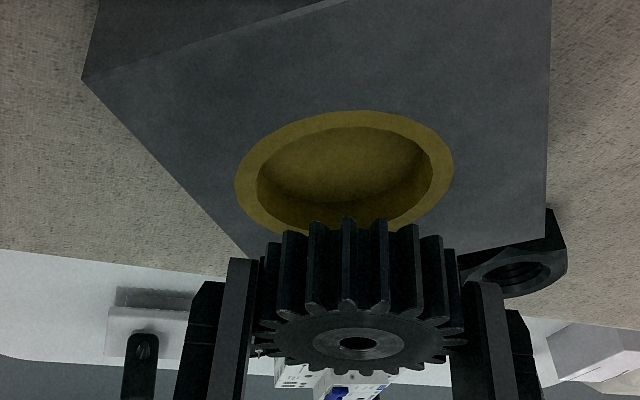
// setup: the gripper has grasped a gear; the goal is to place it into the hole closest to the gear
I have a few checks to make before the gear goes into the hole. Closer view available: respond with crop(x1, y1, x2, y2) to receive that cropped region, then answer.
crop(160, 10, 550, 400)
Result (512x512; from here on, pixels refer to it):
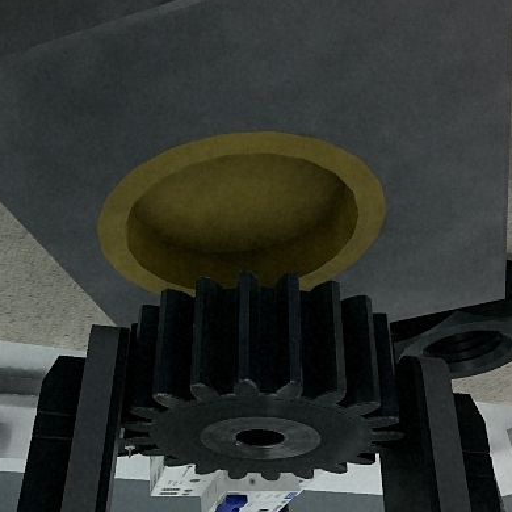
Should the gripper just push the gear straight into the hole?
No. Tilt the gear's back end 6 deg right, pivoting on its leading end. Move the gear 1.1 mm left and 2.1 mm away from the camera. Then guide it straight in.
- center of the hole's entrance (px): (241, 231)
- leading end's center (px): (260, 339)
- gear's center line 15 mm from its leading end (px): (260, 412)
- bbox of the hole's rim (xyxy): [125, 153, 358, 292]
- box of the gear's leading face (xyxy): [132, 269, 391, 390]
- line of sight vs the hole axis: 55 deg
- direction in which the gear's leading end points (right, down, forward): [0.04, -0.83, 0.56]
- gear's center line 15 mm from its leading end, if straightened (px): (269, 411)
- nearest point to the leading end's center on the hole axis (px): (255, 344)
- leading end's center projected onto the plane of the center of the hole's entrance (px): (246, 225)
